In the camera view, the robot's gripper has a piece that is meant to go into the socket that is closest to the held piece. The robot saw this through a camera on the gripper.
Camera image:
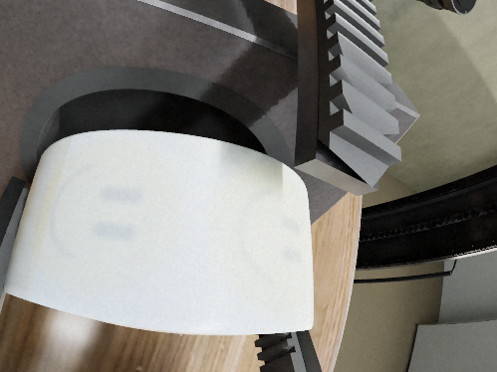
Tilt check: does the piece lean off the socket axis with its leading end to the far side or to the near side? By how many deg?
Near side, 15 degrees
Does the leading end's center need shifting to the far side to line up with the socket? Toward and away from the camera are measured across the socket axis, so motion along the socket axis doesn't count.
Yes
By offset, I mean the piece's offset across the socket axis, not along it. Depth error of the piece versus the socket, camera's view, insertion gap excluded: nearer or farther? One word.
nearer
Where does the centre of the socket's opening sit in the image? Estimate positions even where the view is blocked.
[147, 189]
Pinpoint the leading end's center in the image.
[167, 202]
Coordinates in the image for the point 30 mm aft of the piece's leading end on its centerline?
[150, 324]
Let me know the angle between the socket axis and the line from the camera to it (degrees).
54 degrees
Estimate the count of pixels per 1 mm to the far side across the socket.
2.1
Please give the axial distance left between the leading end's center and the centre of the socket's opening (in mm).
7.2 mm
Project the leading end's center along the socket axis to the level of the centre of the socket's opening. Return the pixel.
[171, 180]
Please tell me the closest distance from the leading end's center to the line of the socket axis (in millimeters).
8.1 mm
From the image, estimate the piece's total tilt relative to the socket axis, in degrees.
15 degrees
